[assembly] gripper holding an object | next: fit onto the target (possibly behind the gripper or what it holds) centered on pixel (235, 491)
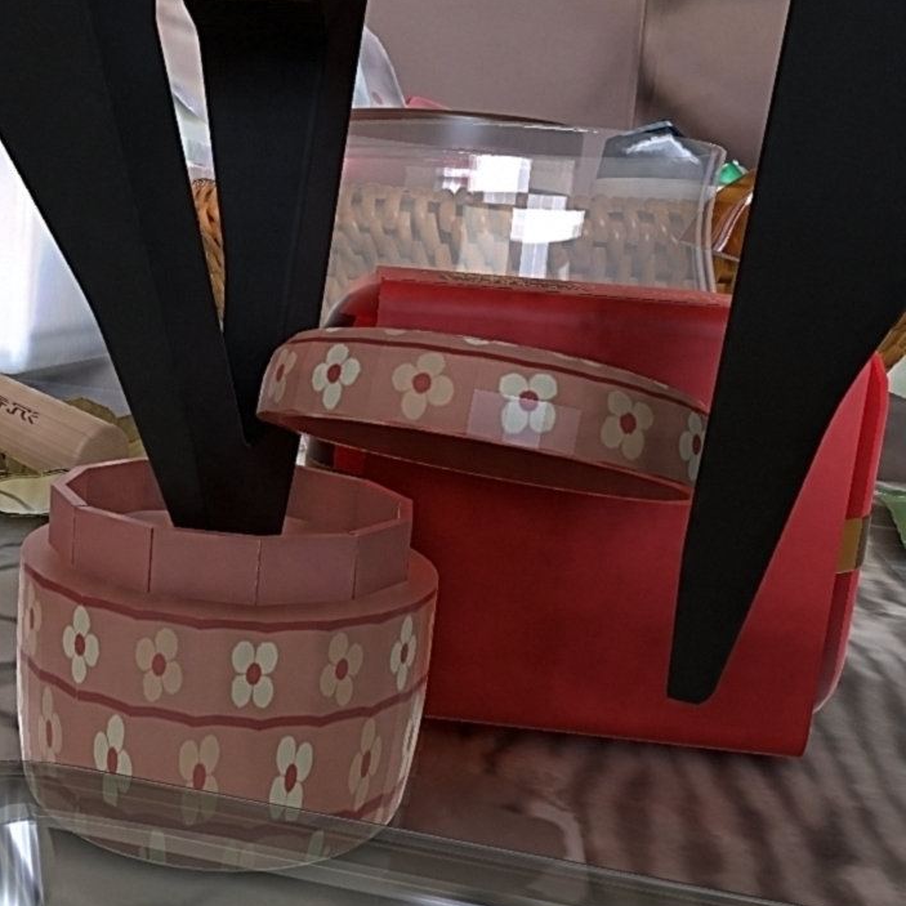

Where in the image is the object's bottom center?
(477, 460)
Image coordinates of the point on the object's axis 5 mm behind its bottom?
(487, 411)
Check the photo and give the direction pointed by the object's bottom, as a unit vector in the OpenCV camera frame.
[-0.20, 0.98, -0.05]
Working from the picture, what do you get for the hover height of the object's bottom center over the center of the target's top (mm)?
7
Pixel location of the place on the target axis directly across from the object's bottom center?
(240, 426)
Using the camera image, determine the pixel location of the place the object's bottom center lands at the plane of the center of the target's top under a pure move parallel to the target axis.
(469, 529)
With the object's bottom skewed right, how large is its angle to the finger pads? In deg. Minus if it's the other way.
0
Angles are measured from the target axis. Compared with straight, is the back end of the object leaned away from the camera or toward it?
Away from the camera
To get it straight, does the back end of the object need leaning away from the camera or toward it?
Toward the camera
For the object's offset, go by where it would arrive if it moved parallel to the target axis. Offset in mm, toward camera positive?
7 mm
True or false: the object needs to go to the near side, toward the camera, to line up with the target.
False
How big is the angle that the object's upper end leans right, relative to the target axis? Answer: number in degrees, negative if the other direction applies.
6
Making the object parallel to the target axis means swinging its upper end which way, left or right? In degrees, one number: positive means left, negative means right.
6
